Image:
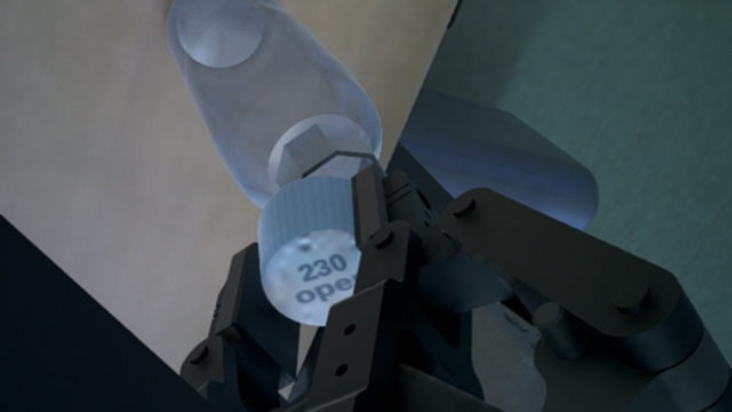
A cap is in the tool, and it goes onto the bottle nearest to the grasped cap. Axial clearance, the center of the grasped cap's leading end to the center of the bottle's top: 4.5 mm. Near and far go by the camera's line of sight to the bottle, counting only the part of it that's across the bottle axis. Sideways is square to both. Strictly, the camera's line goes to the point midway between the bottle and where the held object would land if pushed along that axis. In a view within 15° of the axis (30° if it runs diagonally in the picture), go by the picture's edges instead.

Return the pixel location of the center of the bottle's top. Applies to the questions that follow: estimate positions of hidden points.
[343, 195]
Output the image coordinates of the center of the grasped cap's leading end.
[321, 226]
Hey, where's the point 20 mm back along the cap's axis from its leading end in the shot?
[327, 274]
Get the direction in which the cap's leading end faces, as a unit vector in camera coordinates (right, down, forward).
[-0.12, -0.58, 0.81]
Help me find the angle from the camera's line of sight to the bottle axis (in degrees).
35.0°
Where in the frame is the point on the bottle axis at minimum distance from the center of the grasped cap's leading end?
[348, 203]
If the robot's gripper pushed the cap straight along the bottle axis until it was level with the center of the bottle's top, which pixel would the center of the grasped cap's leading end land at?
[316, 217]
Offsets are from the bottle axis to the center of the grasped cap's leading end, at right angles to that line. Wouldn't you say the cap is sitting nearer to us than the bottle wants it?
No
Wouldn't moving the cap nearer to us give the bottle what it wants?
Yes
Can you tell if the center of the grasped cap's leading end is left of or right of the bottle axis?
Left
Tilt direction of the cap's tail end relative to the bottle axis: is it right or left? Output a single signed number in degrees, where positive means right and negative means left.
-14.6
